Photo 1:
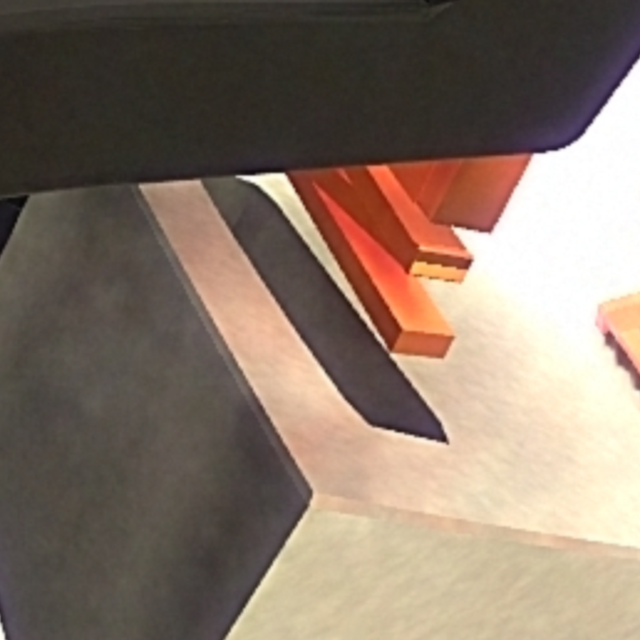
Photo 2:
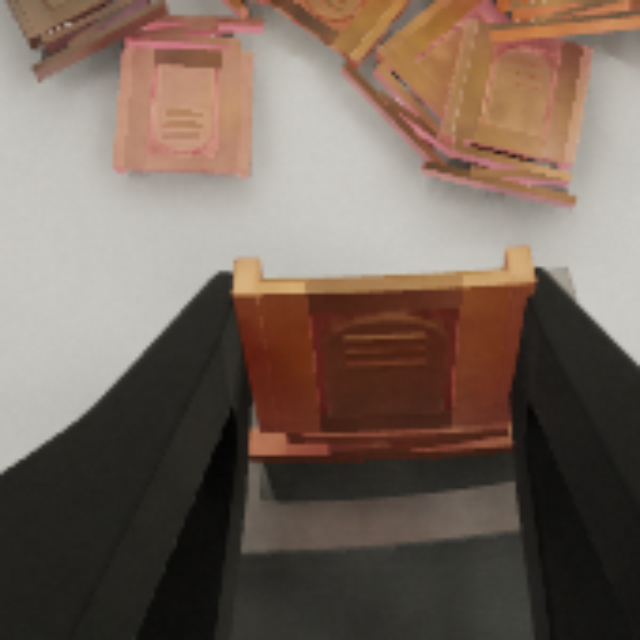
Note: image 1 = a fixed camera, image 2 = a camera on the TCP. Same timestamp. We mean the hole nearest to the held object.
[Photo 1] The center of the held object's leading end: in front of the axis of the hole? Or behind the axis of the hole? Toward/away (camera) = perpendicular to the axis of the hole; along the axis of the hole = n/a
behind

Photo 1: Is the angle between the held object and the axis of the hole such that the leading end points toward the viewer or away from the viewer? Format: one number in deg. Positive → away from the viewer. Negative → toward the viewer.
10

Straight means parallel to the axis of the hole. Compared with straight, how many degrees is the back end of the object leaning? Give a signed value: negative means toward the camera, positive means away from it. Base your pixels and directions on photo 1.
-10°

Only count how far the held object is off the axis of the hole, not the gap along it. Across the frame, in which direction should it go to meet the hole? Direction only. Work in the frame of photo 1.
right

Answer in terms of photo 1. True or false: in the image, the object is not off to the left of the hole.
False

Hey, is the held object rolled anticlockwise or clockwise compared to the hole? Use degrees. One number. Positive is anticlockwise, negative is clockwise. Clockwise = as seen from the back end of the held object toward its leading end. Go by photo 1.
-1

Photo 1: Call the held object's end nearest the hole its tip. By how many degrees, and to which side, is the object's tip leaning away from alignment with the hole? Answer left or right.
5 degrees, right

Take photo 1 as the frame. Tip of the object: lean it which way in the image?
Left

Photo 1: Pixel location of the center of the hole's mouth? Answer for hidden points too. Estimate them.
(302, 284)

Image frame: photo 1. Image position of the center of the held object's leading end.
(329, 213)

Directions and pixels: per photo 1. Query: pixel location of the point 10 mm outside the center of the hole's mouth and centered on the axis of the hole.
(371, 167)

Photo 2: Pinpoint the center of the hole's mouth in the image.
(403, 469)

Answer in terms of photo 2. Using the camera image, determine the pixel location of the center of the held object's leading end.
(385, 446)

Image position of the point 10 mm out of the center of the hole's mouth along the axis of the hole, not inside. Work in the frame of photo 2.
(396, 422)

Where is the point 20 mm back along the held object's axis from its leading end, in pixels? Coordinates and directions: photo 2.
(384, 361)

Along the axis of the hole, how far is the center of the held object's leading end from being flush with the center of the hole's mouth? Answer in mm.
5.2 mm

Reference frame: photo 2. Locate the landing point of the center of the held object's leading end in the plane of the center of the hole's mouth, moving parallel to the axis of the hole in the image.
(389, 470)

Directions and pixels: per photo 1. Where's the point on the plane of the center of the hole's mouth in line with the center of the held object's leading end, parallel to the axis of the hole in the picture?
(294, 272)

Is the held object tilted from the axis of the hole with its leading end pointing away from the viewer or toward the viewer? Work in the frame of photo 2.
away

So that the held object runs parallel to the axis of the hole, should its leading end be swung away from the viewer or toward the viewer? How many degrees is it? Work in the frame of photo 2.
toward, 10 deg
